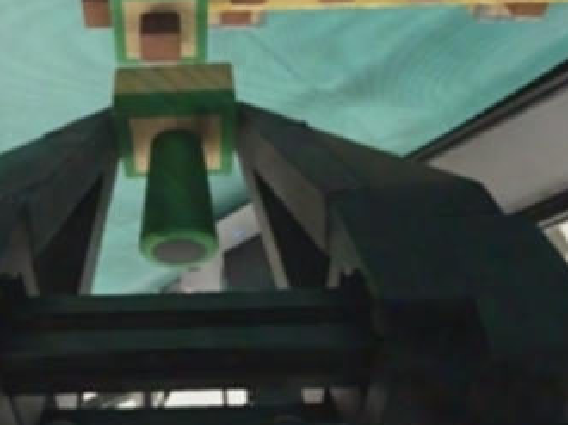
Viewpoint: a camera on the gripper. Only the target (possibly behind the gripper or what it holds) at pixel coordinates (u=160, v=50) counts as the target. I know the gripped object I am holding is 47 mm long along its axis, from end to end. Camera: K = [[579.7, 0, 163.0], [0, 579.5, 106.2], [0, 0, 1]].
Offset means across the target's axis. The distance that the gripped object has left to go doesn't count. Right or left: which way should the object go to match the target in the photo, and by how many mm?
Left, 4.3 mm
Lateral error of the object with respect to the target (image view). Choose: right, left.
Right
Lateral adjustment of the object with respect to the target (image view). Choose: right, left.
Left
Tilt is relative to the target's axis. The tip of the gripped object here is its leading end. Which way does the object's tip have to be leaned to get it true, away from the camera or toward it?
Away
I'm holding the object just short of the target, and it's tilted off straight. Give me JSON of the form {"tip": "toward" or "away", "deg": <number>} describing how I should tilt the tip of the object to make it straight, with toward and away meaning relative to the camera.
{"tip": "away", "deg": 5}
